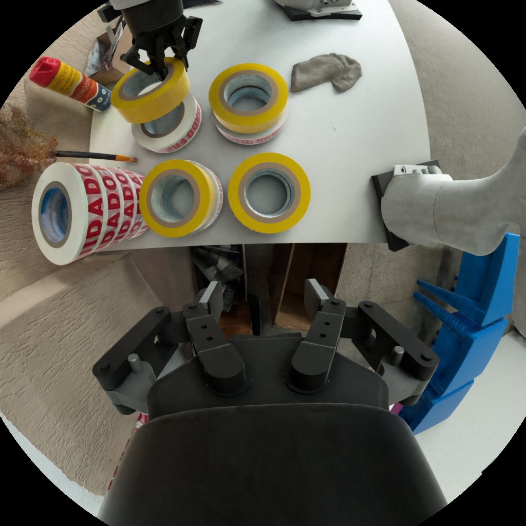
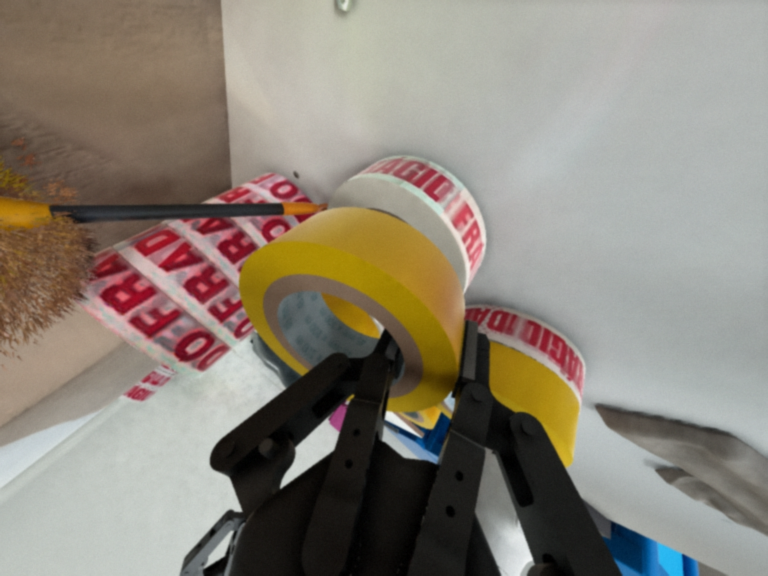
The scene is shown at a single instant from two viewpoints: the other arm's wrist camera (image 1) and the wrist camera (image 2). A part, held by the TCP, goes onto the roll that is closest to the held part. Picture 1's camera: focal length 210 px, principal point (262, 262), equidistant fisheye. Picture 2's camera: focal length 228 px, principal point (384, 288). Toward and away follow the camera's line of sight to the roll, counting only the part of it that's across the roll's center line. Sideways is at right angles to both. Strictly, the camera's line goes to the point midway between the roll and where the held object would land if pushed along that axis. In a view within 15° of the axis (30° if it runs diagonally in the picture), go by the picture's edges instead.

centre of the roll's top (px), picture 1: (161, 115)
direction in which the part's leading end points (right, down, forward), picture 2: [0.35, -0.59, 0.73]
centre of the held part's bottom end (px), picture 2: (367, 300)
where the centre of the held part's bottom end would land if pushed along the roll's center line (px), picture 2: (404, 258)
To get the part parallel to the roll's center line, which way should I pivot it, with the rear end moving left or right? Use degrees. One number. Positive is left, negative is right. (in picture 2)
6
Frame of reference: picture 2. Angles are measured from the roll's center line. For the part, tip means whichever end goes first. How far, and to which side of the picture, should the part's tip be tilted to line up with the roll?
6° to the right
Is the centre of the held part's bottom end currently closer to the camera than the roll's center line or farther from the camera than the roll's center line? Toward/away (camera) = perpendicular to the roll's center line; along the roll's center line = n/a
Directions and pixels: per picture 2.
closer
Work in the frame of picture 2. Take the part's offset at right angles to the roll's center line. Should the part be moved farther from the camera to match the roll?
Yes
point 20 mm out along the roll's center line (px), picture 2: (373, 273)
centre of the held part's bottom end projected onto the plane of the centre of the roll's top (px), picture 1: (165, 106)
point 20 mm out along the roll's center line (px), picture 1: (157, 111)
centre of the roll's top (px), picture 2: (387, 259)
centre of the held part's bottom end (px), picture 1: (153, 95)
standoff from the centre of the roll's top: 50.3 mm
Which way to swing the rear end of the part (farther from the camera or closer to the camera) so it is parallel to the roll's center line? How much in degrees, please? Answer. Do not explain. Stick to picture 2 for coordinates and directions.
farther, 17°
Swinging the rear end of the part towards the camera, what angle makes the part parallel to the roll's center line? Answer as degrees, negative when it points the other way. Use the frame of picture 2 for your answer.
-17
